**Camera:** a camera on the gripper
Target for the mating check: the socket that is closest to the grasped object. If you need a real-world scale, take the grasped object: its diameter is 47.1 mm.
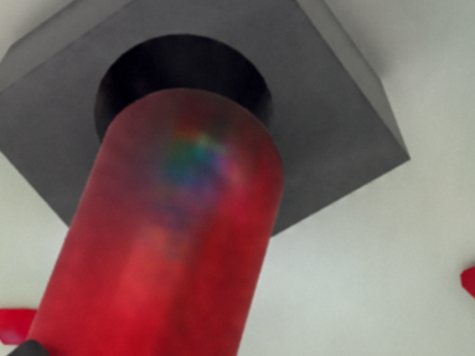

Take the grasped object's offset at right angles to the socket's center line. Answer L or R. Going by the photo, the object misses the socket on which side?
R
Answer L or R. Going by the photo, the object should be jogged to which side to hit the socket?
L
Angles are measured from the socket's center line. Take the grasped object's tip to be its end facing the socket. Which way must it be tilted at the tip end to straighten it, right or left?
left
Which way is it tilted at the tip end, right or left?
right
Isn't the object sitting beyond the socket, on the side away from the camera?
Yes
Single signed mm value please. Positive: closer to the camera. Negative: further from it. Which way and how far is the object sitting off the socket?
-4.8
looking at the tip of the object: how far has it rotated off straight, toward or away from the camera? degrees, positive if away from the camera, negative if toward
-10°
